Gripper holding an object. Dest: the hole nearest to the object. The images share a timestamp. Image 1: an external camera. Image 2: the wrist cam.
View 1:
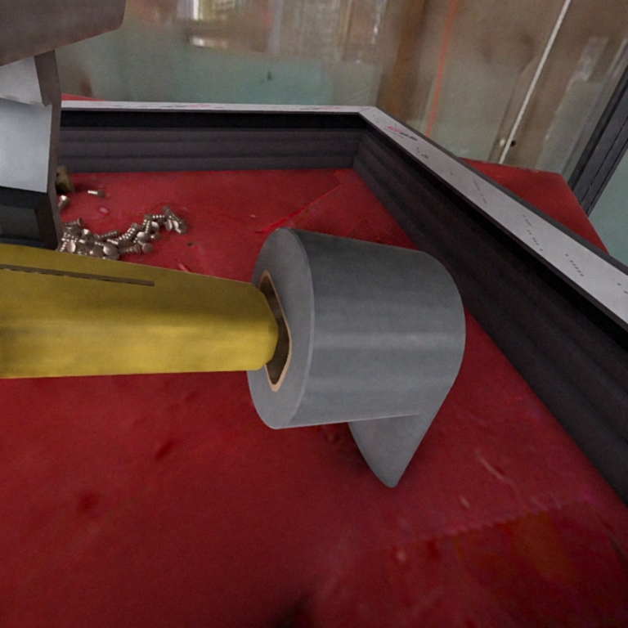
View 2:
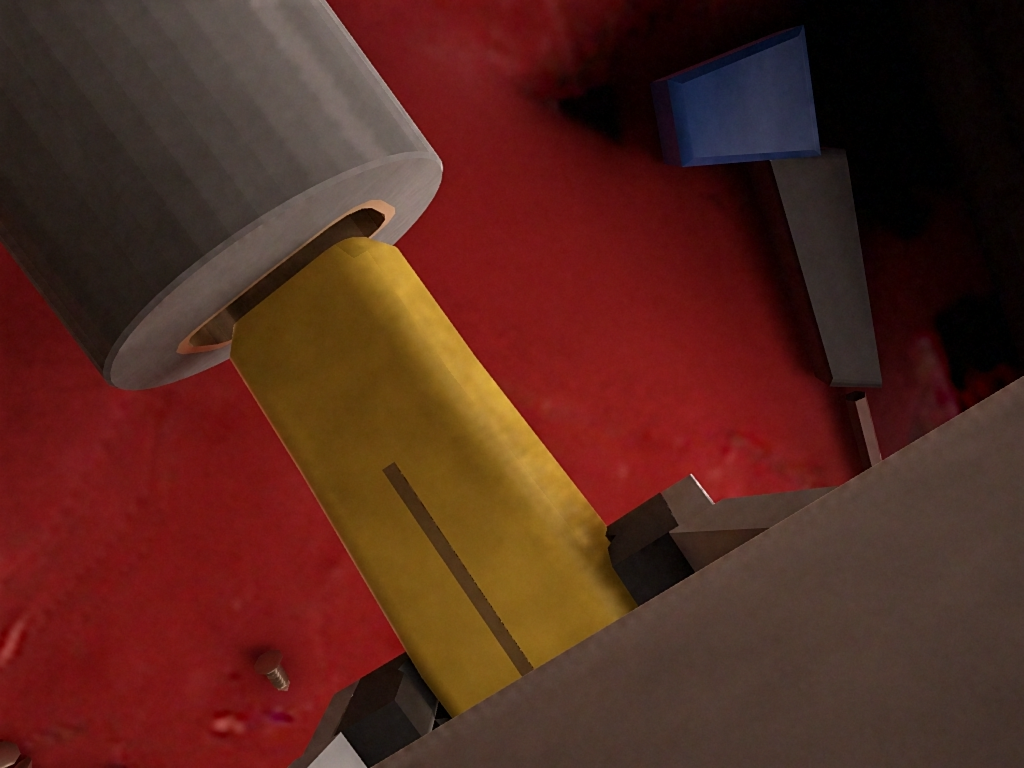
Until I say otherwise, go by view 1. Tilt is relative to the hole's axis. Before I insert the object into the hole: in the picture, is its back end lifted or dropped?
Lifted
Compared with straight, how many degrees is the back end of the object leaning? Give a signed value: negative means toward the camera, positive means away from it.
+2°
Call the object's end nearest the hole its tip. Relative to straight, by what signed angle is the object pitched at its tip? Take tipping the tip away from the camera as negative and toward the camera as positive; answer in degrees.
+2°
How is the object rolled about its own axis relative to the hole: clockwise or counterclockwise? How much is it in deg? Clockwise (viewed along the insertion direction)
counterclockwise, 11°
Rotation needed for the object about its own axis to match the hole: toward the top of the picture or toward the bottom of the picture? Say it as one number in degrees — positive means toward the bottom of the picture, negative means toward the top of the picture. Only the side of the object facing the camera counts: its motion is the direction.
11
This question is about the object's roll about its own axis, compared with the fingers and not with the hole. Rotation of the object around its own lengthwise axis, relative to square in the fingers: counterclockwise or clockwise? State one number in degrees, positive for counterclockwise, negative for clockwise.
12
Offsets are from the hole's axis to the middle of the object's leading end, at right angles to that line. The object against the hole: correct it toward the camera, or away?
away
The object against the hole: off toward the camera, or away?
toward the camera
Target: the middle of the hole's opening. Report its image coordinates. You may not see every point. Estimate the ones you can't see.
(269, 326)
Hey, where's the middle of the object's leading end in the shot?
(266, 324)
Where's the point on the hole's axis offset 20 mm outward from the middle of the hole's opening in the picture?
(192, 323)
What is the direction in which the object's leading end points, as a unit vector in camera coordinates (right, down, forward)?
[0.91, 0.08, 0.40]
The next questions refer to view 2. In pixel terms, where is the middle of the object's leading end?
(300, 282)
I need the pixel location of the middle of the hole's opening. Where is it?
(290, 279)
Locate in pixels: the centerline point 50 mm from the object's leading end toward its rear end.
(500, 579)
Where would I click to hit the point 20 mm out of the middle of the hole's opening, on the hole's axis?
(374, 394)
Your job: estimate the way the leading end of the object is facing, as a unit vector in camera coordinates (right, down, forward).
[-0.55, -0.83, -0.04]
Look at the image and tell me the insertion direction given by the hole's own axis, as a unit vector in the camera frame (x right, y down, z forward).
[-0.59, -0.81, -0.04]
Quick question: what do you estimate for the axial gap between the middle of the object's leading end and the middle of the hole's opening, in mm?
1.7 mm
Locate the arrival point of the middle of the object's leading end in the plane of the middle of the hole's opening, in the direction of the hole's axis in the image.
(293, 272)
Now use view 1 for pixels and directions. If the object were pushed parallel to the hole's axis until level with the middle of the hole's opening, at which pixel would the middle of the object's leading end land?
(272, 324)
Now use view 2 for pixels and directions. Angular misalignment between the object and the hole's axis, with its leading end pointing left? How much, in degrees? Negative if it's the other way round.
-2
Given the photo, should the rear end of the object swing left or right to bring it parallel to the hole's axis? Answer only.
right
